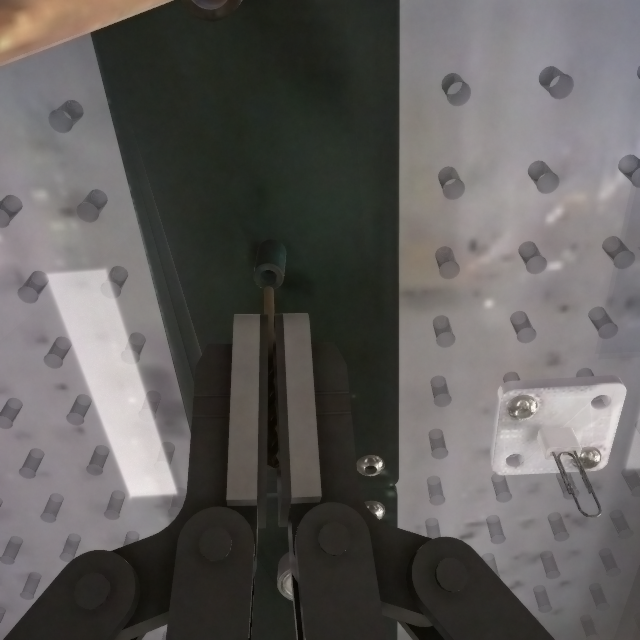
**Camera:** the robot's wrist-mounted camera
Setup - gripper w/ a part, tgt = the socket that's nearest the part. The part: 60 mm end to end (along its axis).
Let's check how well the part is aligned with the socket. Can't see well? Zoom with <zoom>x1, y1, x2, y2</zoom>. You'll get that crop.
<zoom>210, 250, 310, 350</zoom>
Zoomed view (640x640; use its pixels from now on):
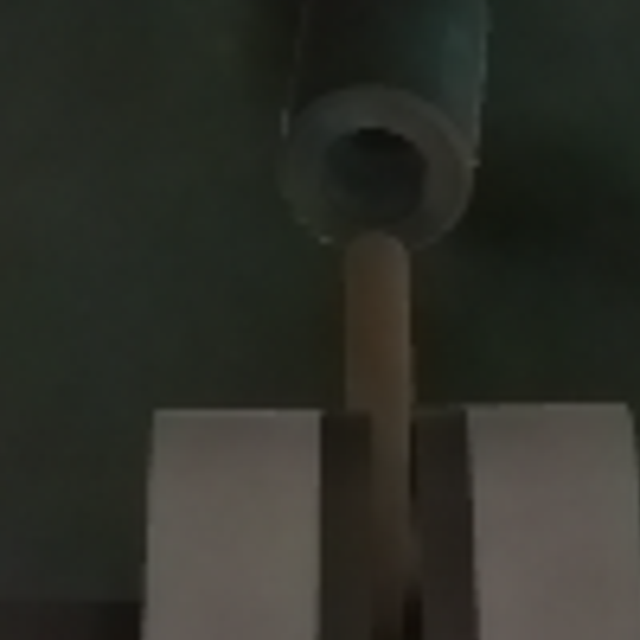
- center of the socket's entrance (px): (374,177)
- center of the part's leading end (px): (375,255)
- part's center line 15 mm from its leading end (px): (381,469)
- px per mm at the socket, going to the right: 24.8
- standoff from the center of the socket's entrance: 3.5 mm
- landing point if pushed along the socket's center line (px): (381,210)
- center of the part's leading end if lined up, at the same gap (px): (368,221)
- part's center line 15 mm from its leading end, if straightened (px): (348,466)
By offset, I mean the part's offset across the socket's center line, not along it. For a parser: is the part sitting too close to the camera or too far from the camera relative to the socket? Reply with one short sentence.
It is too far from the camera.
